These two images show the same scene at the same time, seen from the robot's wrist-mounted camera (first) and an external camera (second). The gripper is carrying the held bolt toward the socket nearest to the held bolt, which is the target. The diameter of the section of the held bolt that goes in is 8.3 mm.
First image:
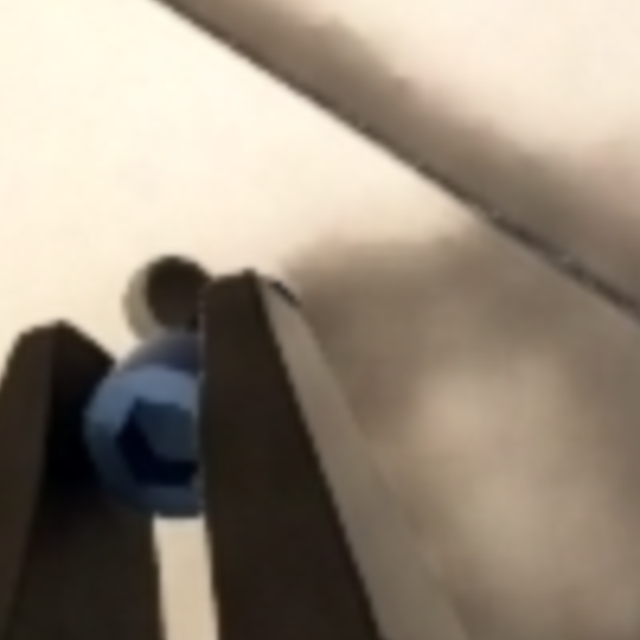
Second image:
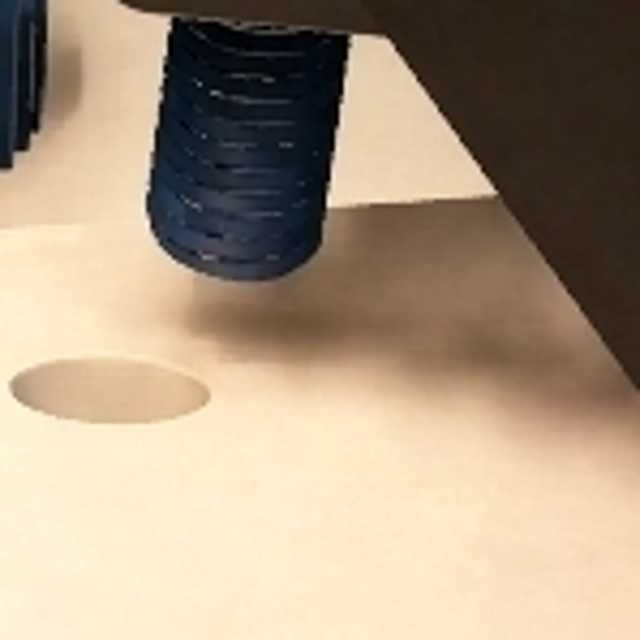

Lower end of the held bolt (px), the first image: [257, 315]
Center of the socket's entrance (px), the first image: [172, 304]
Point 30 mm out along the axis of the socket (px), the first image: [128, 344]
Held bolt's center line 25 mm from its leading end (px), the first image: [175, 428]
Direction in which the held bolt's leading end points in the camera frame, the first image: [0.28, -0.21, 0.94]
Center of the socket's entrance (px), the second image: [110, 387]
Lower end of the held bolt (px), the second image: [232, 226]
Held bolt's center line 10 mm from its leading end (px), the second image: [257, 49]
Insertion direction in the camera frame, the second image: [-0.02, 0.93, 0.36]
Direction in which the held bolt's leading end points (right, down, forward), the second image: [-0.08, 0.78, 0.63]
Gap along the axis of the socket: 5.8 mm
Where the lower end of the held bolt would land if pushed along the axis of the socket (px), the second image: [227, 345]
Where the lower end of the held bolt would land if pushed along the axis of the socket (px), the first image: [261, 308]
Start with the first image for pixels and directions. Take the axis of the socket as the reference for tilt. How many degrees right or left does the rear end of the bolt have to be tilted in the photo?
11° right.
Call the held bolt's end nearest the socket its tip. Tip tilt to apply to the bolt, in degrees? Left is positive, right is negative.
+11°
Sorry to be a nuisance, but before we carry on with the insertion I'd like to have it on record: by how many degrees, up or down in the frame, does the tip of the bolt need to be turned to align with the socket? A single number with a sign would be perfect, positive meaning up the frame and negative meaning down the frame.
-14°
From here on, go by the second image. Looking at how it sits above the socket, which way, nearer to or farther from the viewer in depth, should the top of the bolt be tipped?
Away from the viewer
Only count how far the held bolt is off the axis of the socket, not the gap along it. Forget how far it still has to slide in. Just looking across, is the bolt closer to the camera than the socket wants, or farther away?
farther away
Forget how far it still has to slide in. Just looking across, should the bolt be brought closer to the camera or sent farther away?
closer
